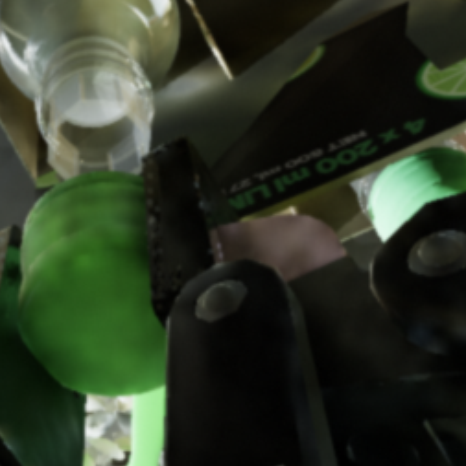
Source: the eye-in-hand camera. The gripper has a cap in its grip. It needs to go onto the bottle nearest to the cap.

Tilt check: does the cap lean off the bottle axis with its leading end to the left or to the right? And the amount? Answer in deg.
0°
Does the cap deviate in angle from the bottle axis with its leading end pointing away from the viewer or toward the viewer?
Toward
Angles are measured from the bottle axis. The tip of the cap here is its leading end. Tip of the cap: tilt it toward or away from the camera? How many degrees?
Away, 4°
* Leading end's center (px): x=106, y=240
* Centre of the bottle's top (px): x=98, y=146
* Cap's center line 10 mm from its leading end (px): x=111, y=287
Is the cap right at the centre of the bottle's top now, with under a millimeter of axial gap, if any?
No
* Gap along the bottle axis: 30.2 mm
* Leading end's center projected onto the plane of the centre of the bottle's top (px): x=96, y=146
